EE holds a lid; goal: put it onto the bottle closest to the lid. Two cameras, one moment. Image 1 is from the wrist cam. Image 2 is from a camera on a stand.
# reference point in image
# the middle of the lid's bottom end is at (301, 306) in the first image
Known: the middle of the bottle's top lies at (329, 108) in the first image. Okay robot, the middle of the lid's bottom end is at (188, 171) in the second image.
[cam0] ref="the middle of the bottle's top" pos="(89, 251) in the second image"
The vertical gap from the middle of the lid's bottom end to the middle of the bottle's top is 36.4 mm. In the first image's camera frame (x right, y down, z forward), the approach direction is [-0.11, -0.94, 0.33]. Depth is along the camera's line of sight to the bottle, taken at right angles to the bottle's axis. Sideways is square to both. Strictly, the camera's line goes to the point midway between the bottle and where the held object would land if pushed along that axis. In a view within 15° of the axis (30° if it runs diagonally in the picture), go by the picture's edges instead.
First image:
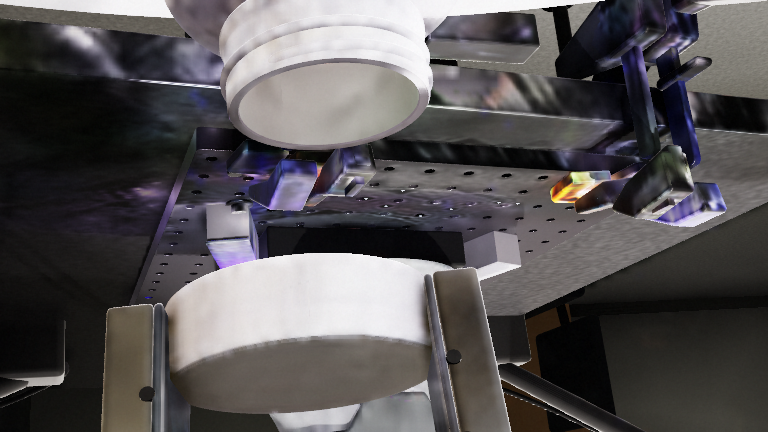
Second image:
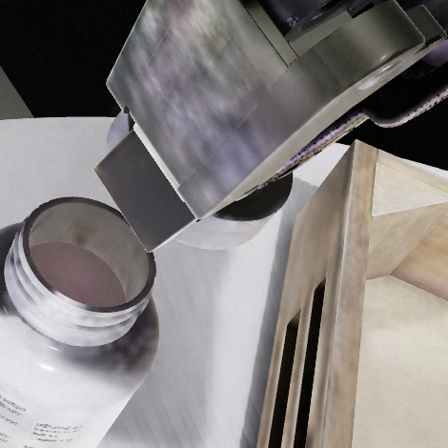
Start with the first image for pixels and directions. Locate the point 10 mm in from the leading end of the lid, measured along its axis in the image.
(306, 371)

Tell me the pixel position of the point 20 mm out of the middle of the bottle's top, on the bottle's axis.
(341, 217)

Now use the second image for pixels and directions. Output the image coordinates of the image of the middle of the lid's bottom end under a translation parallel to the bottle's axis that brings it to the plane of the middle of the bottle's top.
(132, 264)

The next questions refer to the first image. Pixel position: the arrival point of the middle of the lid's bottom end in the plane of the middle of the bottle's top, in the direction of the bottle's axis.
(283, 90)

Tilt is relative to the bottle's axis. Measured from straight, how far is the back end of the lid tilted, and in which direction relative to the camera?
6°, toward the camera

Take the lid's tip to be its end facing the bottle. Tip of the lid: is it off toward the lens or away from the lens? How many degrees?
Away from the lens, 6°

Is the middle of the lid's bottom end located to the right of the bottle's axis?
No

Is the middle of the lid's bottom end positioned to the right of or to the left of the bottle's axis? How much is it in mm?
Left, 7.5 mm

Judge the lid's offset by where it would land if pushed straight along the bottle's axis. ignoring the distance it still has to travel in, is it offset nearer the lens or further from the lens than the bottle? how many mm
nearer the lens, 8.1 mm

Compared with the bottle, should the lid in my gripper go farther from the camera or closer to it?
It should go farther from the camera.

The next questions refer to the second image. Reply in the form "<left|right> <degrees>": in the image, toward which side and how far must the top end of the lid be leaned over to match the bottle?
left 6

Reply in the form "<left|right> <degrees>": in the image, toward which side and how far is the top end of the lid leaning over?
right 6
